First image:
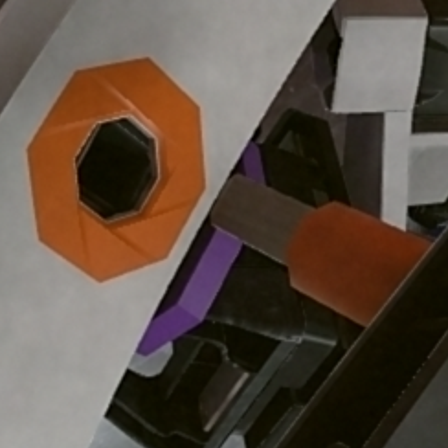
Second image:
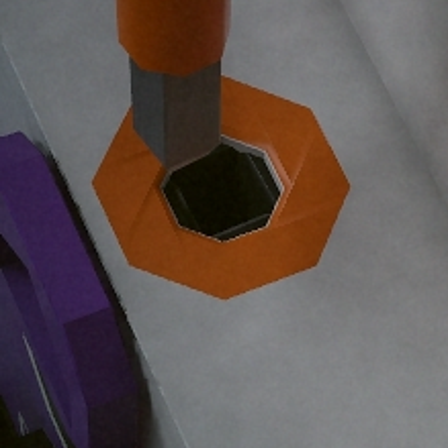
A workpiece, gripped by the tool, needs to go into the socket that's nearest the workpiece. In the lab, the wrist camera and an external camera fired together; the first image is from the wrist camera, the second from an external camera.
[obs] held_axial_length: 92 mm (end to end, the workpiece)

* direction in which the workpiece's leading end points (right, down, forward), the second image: [-0.18, 0.60, 0.78]
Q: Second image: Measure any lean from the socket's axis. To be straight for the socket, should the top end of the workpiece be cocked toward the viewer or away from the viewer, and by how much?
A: Toward the viewer, 9°
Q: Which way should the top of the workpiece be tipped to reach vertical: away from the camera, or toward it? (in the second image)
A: toward
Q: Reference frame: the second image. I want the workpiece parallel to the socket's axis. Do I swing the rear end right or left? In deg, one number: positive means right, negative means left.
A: 3
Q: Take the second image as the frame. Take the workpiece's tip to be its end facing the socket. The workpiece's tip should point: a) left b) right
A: a
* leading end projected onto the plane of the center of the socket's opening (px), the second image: (173, 212)
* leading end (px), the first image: (231, 203)
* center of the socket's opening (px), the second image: (223, 184)
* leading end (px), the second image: (177, 149)
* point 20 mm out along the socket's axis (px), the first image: (201, 185)
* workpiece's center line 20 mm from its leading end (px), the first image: (314, 244)
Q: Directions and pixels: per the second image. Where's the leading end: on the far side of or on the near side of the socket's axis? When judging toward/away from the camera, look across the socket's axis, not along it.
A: near side
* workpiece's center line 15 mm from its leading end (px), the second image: (175, 74)
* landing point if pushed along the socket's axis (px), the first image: (158, 188)
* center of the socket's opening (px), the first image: (121, 169)
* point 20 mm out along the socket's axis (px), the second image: (231, 113)
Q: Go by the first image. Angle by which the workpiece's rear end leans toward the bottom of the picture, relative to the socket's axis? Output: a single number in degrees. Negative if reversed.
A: 8
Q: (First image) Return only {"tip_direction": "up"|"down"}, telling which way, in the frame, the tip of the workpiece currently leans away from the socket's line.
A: {"tip_direction": "up"}
